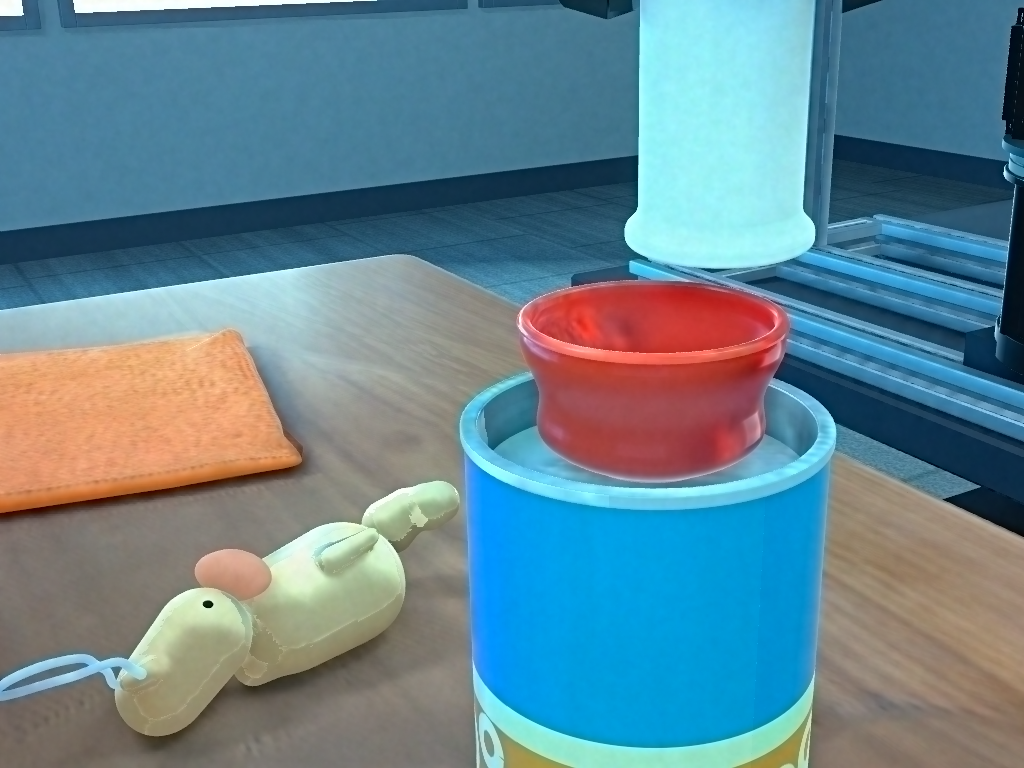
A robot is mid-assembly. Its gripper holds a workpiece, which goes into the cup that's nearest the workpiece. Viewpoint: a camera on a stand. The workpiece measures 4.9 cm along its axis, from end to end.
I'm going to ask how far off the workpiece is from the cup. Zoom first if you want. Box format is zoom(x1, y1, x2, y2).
zoom(380, 0, 1010, 630)
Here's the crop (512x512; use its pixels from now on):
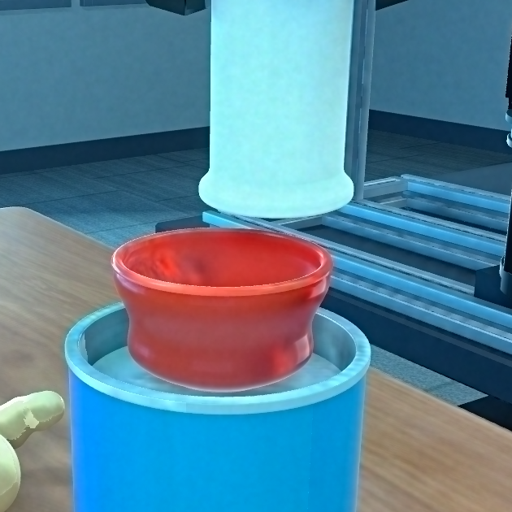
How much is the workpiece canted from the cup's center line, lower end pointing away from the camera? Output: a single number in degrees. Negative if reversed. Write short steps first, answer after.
If it were straight, the workpiece would be seen about 77° from end-on
It's seen about 73° from end-on
Its top leans 77 - 73 = 4° nearer to the camera, so its lower end points further from the camera
=> 4
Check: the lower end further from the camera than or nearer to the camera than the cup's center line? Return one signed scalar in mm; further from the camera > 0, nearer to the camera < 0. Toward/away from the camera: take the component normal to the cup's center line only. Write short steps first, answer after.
Lower end at (275, 194), cup at (220, 254)
Gap along the axis ≈ 17.1 mm
Pushed straight in, it lands at (272, 278)
Its miss has a component of 23.1 px nearer to the camera
Scale that way ≈ 1.43 px/mm
Offset = 23.1 / 1.43 = 16.2 mm
=> -16.2
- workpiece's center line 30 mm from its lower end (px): (280, 34)
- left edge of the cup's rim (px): (121, 252)
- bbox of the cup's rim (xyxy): [121, 229, 322, 285]
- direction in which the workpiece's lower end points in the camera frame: [0.04, 0.91, 0.41]
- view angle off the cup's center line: 73°
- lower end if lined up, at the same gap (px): (222, 176)
